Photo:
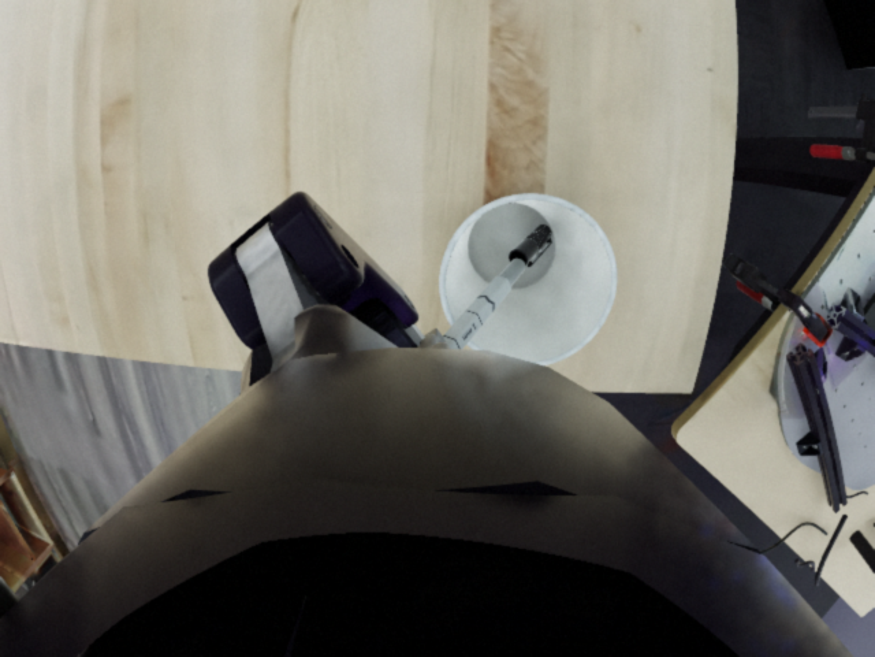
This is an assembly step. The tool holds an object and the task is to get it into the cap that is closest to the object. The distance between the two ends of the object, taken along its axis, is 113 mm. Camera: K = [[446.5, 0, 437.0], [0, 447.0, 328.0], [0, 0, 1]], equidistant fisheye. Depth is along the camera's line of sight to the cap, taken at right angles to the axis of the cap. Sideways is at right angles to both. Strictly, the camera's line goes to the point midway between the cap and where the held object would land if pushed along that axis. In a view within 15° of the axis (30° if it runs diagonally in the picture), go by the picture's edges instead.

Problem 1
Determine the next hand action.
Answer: Swing the object's tail end 4.2 degrees to the far side, pivoting on its leading end. Move the object 2.8 mm left and 3.5 mm to the far side. Then slide it straight in.

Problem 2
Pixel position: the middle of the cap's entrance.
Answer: [517, 259]

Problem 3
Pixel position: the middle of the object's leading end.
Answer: [518, 265]

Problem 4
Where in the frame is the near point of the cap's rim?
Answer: [522, 253]

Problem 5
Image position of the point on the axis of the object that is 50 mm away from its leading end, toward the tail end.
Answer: [483, 306]

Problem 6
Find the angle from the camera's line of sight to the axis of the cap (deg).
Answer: 34.4 degrees

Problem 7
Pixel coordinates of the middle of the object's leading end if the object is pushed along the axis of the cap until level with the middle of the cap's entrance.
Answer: [524, 258]
